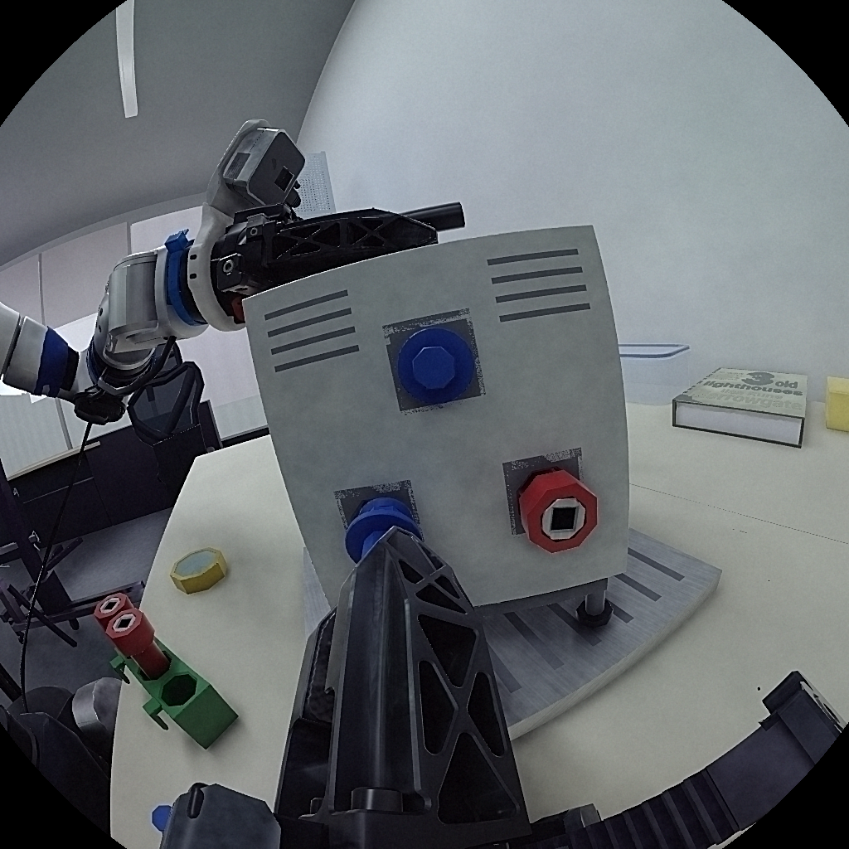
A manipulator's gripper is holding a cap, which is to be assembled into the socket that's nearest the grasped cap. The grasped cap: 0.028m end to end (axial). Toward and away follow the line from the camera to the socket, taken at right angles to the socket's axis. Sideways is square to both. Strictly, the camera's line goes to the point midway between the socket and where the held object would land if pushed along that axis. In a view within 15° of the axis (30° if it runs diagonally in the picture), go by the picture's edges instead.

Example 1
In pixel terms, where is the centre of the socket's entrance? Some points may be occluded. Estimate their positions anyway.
x=381, y=524

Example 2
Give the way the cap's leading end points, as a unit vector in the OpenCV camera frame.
[-0.05, -0.31, 0.95]

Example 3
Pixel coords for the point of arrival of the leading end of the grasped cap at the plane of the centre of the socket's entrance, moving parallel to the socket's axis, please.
x=387, y=513

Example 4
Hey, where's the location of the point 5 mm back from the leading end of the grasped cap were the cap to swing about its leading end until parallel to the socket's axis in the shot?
x=383, y=524

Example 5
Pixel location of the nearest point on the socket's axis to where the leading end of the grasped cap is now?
x=379, y=529

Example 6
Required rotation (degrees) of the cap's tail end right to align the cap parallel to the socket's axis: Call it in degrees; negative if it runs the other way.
-8

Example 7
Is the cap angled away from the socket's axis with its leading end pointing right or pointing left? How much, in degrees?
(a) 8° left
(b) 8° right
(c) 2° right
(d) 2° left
a

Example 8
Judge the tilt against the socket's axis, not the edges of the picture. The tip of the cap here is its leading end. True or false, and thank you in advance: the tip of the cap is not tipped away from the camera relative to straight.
True

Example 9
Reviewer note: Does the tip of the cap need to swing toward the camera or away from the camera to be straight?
The tip needs to swing 4° away from the camera.

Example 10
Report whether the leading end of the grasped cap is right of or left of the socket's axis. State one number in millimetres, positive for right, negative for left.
1

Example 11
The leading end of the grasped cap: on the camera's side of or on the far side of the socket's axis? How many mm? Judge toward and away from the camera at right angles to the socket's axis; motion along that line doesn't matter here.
camera's side, 5 mm

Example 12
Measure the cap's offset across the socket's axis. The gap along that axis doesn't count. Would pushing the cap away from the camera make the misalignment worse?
No
